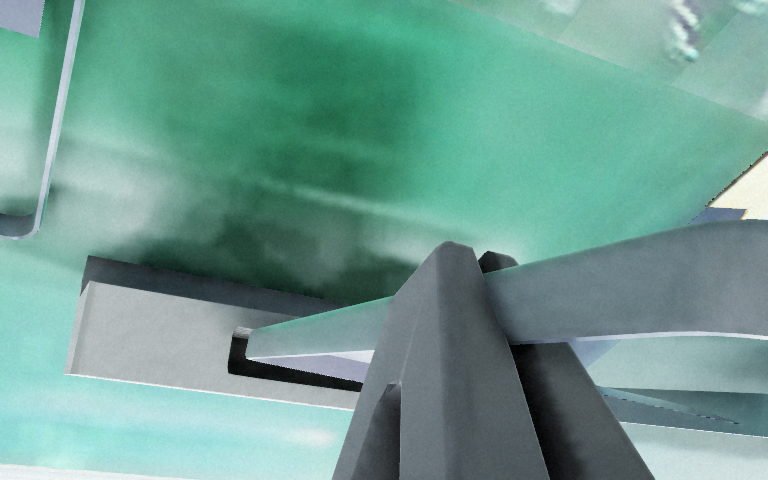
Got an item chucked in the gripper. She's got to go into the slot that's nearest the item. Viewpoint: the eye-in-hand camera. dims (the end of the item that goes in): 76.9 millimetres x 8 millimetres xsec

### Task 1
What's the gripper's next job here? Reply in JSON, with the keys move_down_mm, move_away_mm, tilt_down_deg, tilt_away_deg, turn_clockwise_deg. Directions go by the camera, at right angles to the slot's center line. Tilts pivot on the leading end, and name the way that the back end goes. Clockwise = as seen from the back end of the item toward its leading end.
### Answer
{"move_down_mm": -0.2, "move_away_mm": 0.1, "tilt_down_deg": -1, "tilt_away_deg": 4, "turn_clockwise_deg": -3}
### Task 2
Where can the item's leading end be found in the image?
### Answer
[378, 371]
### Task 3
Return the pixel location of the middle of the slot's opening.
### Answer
[372, 371]
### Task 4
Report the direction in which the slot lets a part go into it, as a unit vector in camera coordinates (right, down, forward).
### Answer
[-0.41, 0.16, 0.90]
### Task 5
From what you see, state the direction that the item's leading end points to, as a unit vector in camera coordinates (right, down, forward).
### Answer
[-0.35, 0.14, 0.93]
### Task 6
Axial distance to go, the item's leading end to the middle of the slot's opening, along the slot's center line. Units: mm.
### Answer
4.0 mm
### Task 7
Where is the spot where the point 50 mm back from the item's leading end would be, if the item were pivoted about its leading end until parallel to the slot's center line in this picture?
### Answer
[472, 371]
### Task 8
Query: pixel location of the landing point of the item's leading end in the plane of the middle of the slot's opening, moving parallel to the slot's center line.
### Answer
[372, 371]
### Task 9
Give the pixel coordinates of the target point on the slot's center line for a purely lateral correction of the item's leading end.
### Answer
[378, 371]
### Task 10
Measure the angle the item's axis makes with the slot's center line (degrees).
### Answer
4.5 deg
